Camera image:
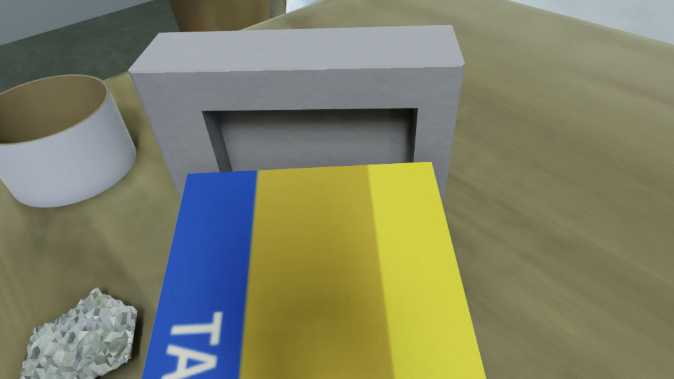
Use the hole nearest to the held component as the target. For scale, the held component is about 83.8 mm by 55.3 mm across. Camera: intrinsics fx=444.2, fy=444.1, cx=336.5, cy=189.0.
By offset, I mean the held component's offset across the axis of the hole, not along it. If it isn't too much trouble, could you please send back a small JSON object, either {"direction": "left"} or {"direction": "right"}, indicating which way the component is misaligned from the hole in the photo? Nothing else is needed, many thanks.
{"direction": "right"}

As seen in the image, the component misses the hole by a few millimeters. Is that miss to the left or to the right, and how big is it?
To the right, 3.1 mm

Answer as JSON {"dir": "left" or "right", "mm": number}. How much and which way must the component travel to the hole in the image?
{"dir": "left", "mm": 3.1}

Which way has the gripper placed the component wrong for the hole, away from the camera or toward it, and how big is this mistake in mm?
Away from the camera, 2.2 mm.

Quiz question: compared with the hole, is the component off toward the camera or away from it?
Away from it

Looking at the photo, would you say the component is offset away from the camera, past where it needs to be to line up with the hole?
Yes

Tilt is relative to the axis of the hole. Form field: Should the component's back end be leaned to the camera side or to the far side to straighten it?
The back end should be leaned 7° to the camera side.

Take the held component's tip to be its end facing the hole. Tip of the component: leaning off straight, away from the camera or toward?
Toward

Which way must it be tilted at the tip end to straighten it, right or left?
right

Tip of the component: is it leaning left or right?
Left.

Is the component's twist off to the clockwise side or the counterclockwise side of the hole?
clockwise
